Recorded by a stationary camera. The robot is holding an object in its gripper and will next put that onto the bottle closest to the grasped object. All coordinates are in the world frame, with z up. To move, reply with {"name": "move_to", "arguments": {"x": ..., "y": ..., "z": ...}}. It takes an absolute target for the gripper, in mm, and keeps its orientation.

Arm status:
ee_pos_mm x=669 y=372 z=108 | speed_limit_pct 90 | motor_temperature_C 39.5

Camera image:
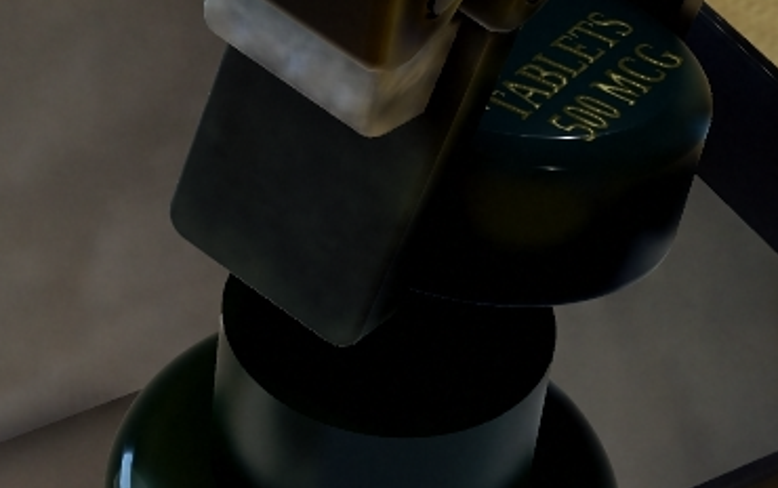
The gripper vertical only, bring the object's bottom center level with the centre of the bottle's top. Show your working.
Now at x=669 y=372 z=108
Move by x=0 y=0 z=-5
x: 669 + 0 = 669
y: 372 + 0 = 372
z: 108 - 5 = 103
So: {"name": "move_to", "arguments": {"x": 669, "y": 372, "z": 103}}
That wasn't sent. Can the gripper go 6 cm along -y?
{"name": "move_to", "arguments": {"x": 669, "y": 312, "z": 108}}
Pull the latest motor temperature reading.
39.5 C
